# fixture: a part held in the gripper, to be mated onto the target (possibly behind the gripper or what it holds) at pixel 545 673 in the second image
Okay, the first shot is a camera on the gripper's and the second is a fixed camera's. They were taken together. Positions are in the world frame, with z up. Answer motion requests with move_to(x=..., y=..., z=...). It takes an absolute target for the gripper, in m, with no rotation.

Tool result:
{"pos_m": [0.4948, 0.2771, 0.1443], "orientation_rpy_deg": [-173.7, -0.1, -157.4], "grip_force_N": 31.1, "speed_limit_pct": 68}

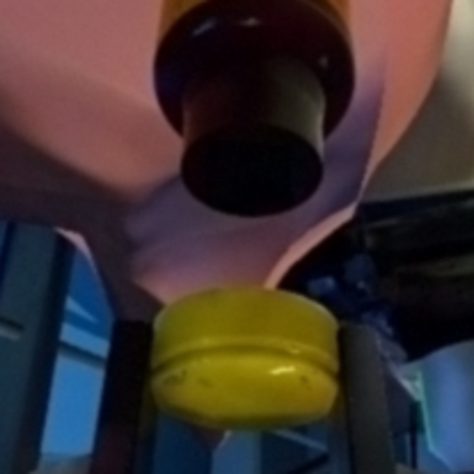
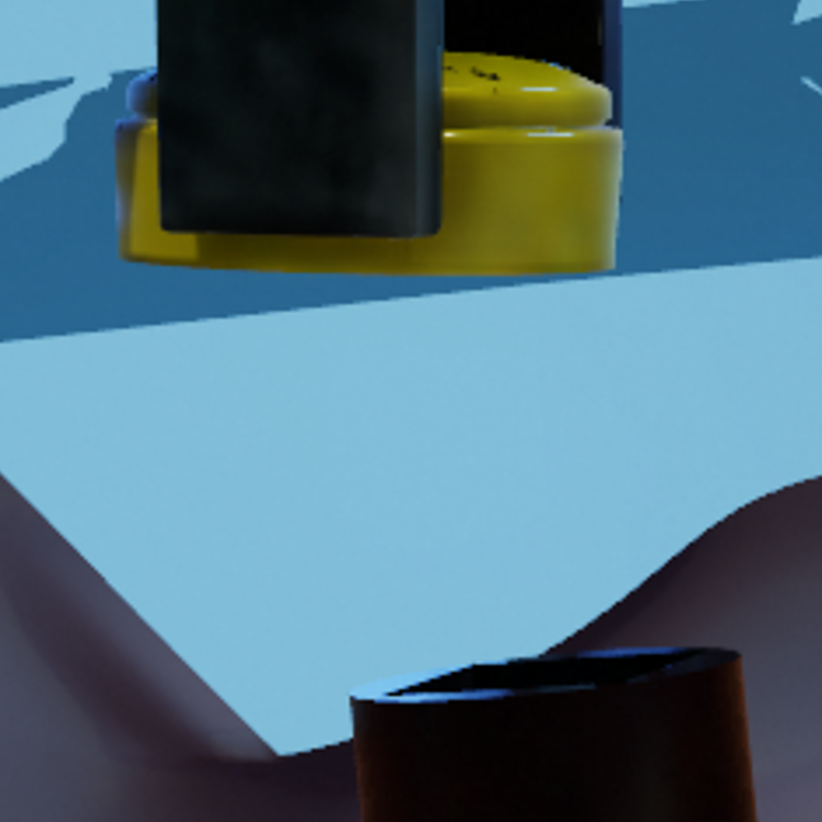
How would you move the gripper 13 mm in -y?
move_to(x=0.4948, y=0.2641, z=0.1443)
